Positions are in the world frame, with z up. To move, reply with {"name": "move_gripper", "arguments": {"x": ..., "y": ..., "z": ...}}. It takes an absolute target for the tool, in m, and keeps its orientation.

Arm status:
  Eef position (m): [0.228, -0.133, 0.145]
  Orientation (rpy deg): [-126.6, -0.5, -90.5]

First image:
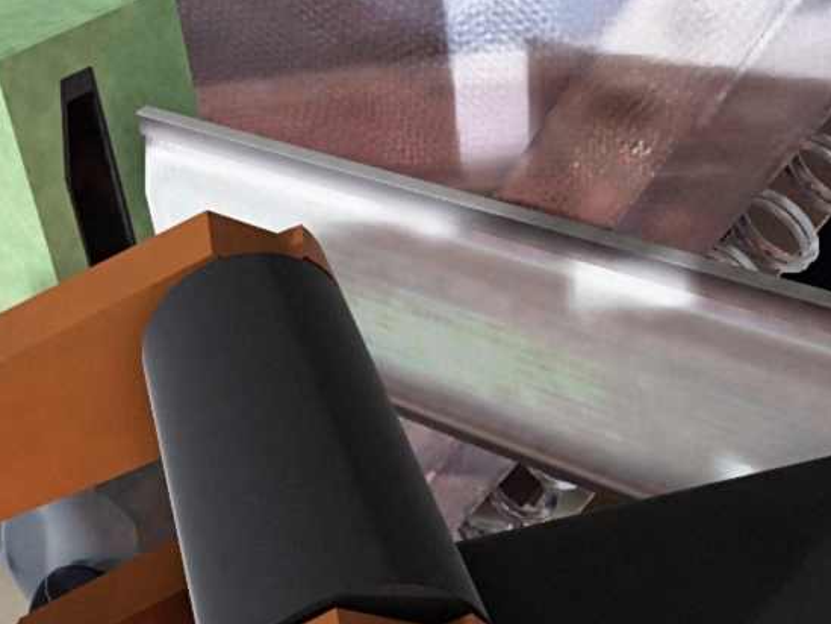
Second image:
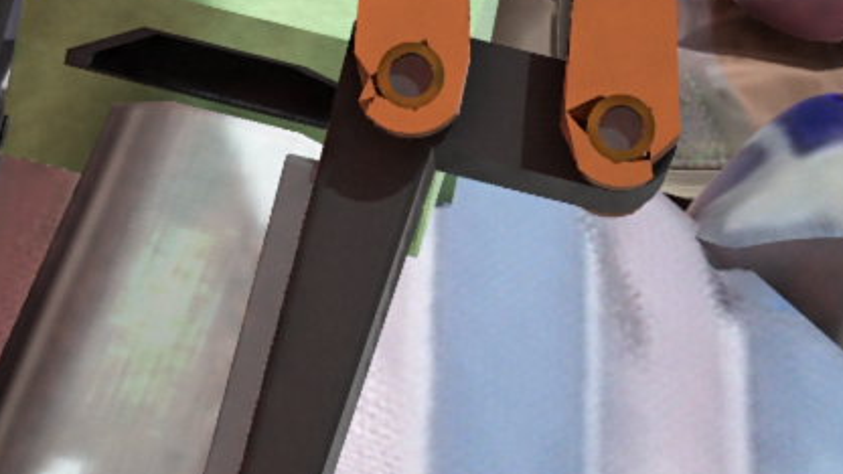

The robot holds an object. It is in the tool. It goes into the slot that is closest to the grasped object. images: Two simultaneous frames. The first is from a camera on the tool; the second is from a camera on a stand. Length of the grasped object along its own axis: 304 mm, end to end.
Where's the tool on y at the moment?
-0.133 m

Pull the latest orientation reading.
[-126.6, -0.5, -90.5]

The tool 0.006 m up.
{"name": "move_gripper", "arguments": {"x": 0.228, "y": -0.133, "z": 0.151}}
